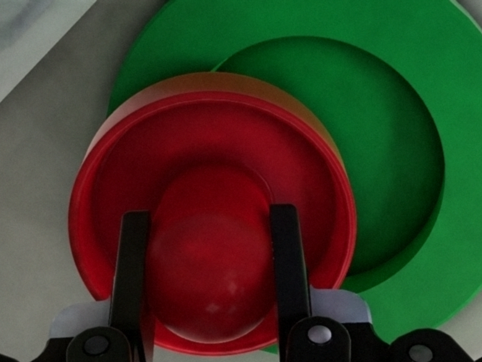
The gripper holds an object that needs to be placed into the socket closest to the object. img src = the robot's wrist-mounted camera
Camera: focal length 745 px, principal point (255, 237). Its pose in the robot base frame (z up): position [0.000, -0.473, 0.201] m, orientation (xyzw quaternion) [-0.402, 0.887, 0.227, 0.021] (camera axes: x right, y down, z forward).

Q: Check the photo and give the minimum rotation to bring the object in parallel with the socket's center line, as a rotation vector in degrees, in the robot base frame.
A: [-10, 11, 0]
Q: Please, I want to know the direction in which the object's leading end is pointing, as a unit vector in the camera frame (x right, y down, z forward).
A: [-0.03, -0.41, 0.91]
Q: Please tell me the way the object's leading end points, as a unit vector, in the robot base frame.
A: [0.18, 0.17, -0.97]
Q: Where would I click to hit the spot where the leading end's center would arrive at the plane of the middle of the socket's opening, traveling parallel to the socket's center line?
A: (223, 193)
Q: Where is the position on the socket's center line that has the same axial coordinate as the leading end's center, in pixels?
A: (296, 188)
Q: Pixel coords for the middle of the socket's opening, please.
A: (302, 177)
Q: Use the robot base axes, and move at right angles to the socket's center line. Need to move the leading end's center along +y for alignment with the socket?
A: no
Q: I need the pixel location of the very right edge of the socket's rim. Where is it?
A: (444, 187)
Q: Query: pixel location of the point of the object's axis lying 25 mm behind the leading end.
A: (212, 242)
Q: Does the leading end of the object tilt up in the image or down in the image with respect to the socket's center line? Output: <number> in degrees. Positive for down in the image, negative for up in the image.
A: -1
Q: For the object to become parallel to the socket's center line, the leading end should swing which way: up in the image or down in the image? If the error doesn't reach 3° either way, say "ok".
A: ok
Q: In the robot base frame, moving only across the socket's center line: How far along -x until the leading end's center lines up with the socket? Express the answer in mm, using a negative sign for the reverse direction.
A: 11.1
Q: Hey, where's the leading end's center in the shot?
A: (214, 205)
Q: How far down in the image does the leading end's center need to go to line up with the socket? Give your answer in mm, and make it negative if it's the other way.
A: -6.8
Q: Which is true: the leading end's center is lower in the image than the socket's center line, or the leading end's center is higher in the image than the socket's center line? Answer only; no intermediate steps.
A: lower
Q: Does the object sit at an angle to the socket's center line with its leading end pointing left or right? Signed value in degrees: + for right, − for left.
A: -15
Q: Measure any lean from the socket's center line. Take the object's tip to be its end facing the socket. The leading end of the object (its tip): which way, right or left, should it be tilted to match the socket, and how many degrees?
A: Right, 15°
